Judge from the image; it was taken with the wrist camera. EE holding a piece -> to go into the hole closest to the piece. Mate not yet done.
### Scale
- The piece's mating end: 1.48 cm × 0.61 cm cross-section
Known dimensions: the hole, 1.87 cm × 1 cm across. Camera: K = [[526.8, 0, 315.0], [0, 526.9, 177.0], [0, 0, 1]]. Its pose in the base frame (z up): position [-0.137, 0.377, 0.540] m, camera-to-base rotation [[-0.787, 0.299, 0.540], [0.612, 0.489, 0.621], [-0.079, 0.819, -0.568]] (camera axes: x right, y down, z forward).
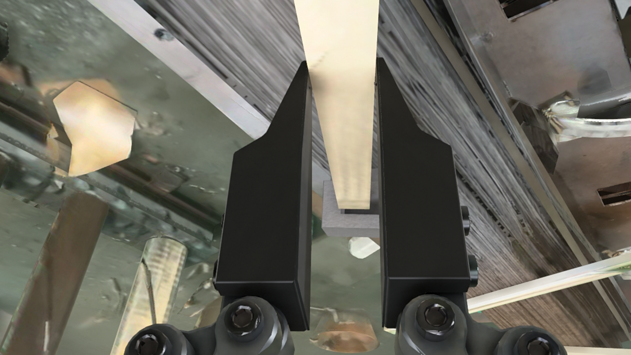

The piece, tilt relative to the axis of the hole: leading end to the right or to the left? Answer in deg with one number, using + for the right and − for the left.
-1
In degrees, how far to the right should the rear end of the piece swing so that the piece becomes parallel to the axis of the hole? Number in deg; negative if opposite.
-1
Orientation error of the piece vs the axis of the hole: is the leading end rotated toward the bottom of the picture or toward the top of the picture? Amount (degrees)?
3° down
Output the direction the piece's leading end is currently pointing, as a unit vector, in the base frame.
[0.53, 0.78, -0.33]
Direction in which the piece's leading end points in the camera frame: [0.08, 0.27, 0.96]
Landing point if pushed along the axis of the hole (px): (354, 203)
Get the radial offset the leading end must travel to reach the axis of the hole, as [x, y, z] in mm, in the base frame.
[-2.3, 1.5, 0.0]
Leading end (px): (354, 202)
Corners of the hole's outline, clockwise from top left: (341, 193), (380, 193), (380, 214), (340, 213)
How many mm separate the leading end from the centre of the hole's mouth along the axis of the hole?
Unclear from nearly end-on: probably 0 to 26 mm. A look from the side would help.
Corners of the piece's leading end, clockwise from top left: (338, 196), (370, 196), (370, 209), (338, 208)
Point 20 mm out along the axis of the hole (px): (359, 195)
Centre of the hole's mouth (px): (360, 203)
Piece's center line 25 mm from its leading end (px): (353, 189)
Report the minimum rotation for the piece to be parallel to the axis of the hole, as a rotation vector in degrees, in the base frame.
[-2, 2, 1]
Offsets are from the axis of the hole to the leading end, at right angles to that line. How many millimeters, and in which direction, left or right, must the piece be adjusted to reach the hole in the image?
3 mm, right
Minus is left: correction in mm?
3 mm
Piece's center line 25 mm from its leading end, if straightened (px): (352, 192)
